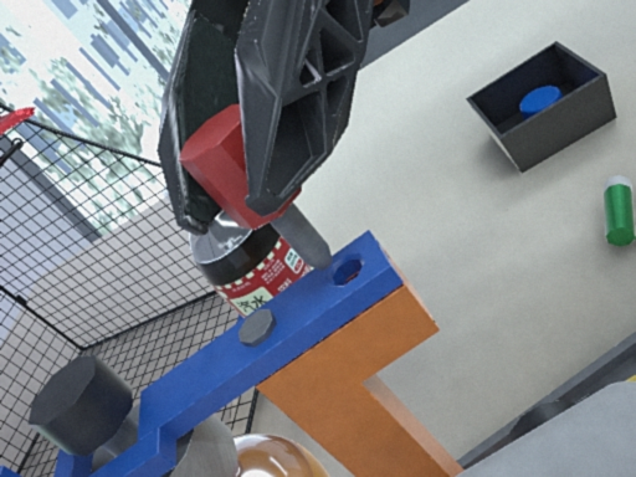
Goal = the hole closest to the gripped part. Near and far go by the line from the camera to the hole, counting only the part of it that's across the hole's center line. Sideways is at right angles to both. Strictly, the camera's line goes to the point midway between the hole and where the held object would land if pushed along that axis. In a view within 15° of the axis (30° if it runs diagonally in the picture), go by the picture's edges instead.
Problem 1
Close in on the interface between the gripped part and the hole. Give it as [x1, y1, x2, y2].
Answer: [250, 190, 390, 330]
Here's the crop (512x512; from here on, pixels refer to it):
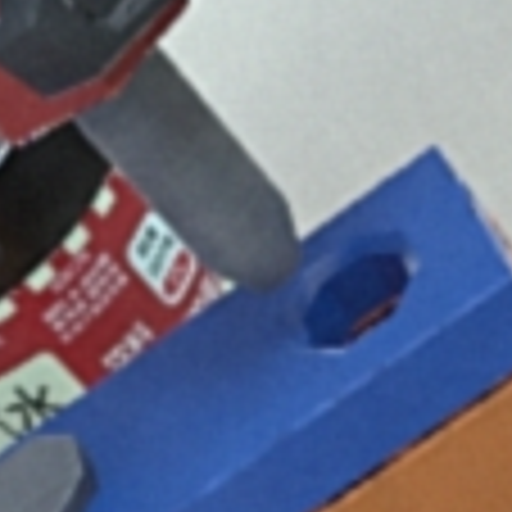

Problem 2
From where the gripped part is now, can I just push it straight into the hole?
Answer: Not yet. Move the gripped part 2.7 mm to the right. Then guide it straight in.
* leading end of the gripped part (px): [278, 272]
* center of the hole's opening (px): [348, 291]
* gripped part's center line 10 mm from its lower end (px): [190, 169]
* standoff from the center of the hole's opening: 4.6 mm
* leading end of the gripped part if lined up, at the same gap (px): [310, 246]
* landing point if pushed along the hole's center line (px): [316, 317]
